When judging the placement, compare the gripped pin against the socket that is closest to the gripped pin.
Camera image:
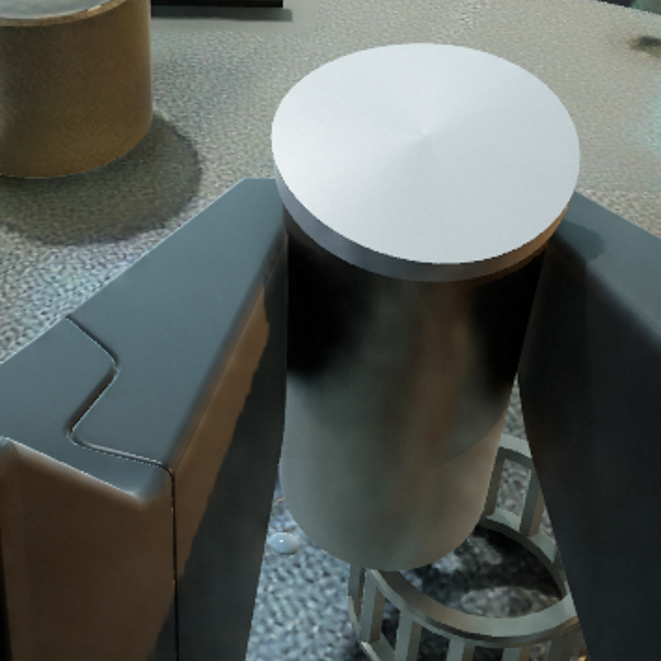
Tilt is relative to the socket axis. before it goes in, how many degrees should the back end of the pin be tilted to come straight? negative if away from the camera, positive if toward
-9.9°
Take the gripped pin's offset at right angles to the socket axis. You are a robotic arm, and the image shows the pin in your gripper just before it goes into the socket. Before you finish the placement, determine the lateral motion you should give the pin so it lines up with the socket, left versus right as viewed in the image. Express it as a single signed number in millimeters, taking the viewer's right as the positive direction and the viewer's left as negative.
+10 mm
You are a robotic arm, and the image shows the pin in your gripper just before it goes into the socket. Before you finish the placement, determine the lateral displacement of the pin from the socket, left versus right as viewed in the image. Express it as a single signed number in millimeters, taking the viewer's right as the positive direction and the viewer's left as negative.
-10 mm
